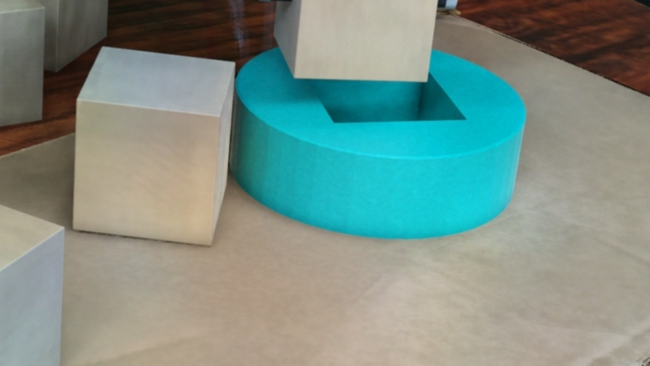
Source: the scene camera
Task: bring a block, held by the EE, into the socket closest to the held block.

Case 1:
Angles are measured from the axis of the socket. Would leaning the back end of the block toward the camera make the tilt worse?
No
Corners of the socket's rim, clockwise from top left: (298, 67), (424, 65), (467, 119), (333, 123)
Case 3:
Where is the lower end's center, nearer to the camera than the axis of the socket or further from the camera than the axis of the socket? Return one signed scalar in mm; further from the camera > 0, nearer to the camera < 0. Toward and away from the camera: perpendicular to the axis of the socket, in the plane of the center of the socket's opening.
+0.2
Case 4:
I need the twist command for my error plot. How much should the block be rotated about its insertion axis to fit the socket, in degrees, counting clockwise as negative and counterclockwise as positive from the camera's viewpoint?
5°
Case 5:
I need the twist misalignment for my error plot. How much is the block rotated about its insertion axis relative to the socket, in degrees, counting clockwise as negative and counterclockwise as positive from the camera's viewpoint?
-5°
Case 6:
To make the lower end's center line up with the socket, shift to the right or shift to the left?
Right
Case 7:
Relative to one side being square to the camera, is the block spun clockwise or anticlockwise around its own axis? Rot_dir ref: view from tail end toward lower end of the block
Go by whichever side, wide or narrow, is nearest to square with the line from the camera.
Anticlockwise
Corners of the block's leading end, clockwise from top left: (273, 35), (398, 39), (427, 82), (293, 78)
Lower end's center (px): (348, 58)
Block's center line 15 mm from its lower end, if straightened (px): (351, 27)
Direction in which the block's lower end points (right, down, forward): [-0.10, 0.92, 0.39]
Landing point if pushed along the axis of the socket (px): (344, 88)
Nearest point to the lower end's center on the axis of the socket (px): (384, 63)
